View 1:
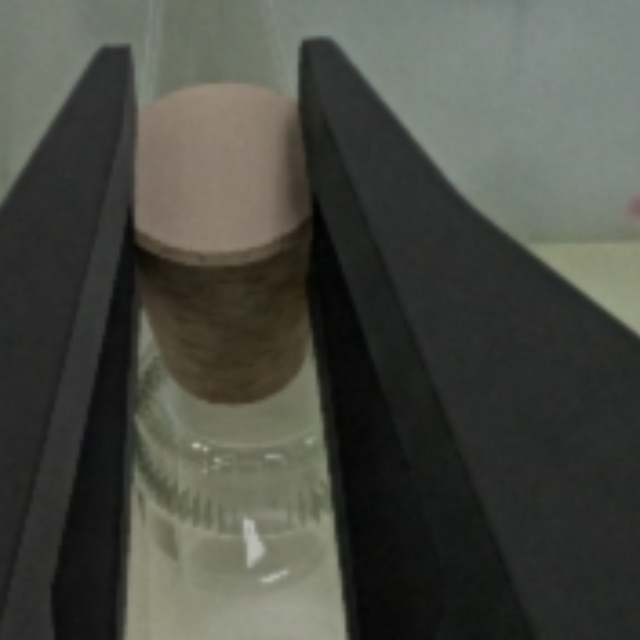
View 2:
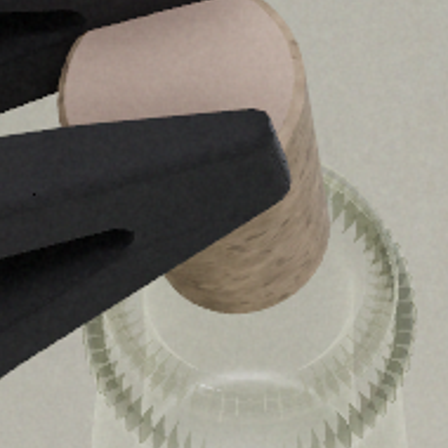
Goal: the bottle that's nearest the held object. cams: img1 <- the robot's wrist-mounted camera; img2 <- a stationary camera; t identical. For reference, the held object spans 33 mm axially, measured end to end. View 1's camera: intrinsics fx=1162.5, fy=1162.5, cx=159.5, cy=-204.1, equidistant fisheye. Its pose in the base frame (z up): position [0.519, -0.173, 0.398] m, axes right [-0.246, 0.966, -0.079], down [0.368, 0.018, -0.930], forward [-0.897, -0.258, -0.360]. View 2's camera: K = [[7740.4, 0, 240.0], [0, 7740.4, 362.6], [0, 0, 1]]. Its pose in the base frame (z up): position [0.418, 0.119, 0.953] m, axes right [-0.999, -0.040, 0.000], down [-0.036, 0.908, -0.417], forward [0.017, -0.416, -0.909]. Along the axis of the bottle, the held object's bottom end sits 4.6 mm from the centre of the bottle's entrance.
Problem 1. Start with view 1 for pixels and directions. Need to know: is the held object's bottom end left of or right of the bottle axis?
Left
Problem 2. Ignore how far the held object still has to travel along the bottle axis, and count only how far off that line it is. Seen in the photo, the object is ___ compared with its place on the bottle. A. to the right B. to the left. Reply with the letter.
B
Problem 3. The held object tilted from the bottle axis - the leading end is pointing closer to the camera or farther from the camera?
Farther
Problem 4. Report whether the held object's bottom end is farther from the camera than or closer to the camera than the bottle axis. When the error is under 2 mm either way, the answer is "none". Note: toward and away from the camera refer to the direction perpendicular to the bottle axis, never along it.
none
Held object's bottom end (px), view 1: [235, 346]
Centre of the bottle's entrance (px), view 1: [250, 369]
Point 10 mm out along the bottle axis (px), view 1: [247, 313]
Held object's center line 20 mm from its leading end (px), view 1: [226, 246]
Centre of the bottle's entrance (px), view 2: [248, 271]
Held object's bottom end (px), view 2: [243, 235]
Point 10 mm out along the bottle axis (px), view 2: [248, 225]
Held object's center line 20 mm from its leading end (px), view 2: [205, 148]
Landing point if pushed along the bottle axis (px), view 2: [243, 256]
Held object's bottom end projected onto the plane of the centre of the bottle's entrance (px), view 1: [236, 371]
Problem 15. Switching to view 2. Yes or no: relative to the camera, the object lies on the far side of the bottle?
Yes
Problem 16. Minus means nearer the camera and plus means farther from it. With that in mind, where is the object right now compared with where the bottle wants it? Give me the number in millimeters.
+2 mm
